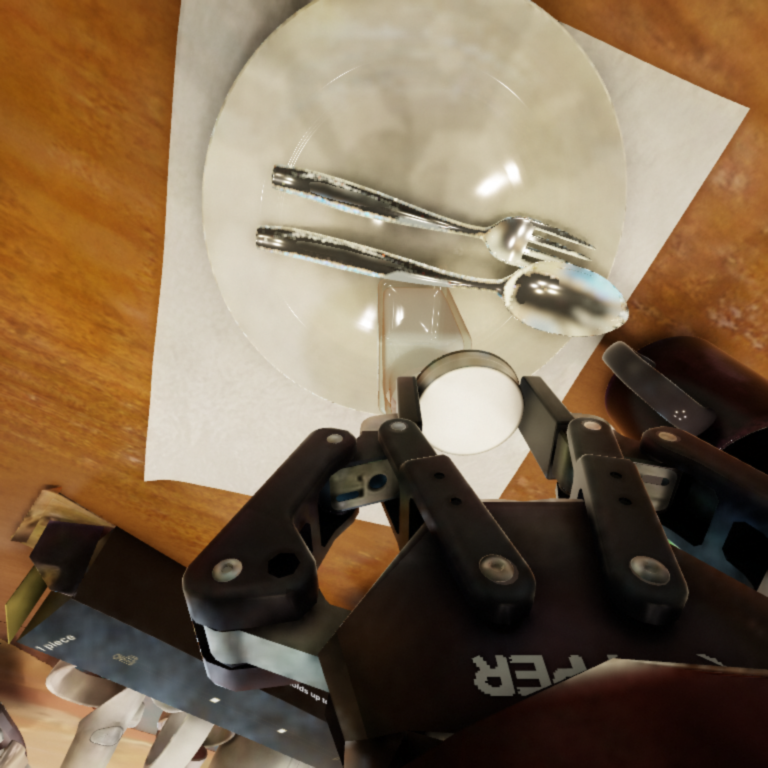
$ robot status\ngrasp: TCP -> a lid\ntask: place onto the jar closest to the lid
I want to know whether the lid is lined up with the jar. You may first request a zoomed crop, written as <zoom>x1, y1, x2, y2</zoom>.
<zoom>290, 250, 550, 510</zoom>
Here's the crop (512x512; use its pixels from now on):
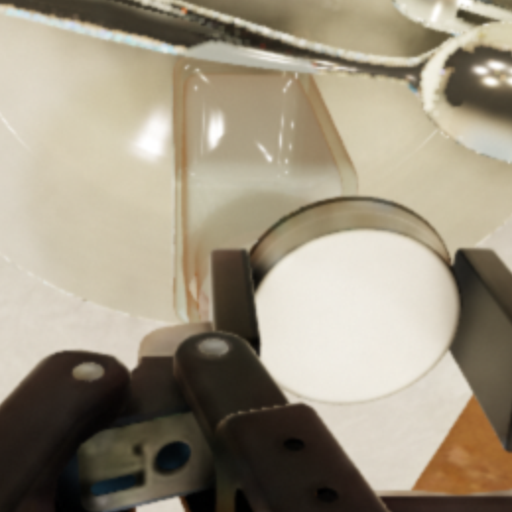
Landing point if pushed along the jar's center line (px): (337, 274)
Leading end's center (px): (343, 290)
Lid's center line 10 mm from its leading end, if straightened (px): (352, 318)
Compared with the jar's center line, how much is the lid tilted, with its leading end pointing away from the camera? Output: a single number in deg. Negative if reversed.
0
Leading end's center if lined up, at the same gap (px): (276, 321)
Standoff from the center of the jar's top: 6.3 mm
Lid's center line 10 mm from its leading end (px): (352, 318)
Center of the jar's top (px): (273, 304)
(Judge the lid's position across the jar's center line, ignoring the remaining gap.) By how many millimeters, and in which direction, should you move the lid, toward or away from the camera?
3.4 mm away from the camera
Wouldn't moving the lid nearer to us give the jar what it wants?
No
